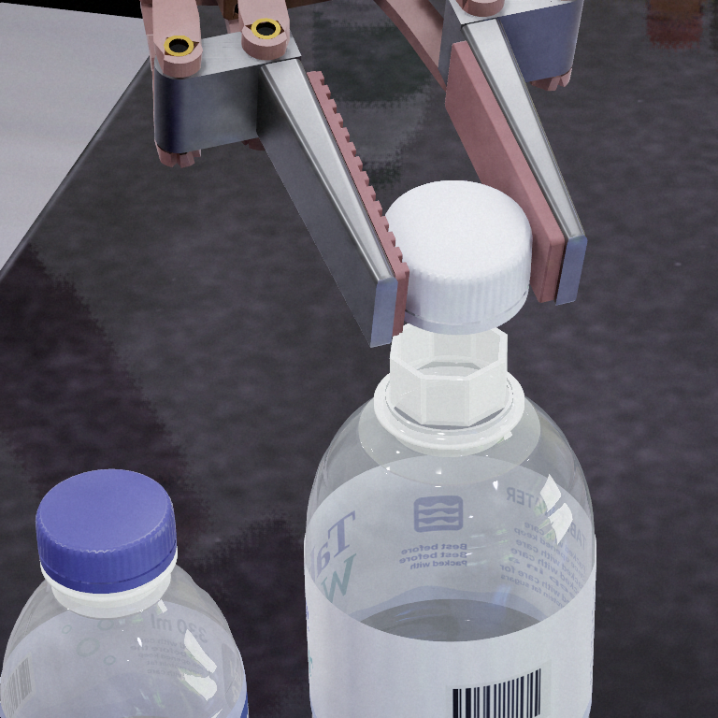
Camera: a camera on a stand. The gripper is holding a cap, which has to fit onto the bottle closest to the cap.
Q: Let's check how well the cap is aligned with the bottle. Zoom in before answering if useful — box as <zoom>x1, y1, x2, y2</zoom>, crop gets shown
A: <zoom>320, 180, 600, 460</zoom>
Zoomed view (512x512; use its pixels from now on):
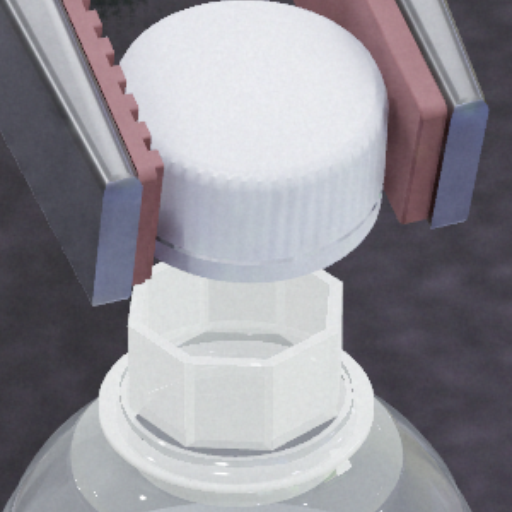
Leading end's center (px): (244, 186)
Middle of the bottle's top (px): (235, 303)
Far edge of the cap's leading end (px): (245, 93)
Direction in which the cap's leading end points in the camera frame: [-0.02, 0.71, 0.71]
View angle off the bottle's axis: 55°
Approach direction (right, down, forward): [0.02, 0.81, 0.58]
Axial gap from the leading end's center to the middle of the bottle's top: 14.2 mm
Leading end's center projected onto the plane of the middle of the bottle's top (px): (244, 292)
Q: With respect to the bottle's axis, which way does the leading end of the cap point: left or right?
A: Left
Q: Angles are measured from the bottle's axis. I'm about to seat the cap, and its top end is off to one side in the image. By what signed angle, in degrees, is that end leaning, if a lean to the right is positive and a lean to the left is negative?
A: 3°
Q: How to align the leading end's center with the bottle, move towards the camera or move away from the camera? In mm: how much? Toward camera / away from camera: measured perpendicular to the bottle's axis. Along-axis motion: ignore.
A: Towards, 2.1 mm
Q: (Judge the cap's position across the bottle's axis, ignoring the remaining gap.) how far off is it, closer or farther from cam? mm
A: farther, 2.1 mm
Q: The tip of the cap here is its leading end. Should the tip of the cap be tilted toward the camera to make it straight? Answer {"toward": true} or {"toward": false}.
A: {"toward": true}
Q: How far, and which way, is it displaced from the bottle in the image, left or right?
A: 1.1 mm right
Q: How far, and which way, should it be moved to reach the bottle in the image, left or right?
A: 1.1 mm left
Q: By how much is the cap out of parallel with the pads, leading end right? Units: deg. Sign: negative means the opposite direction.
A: 0
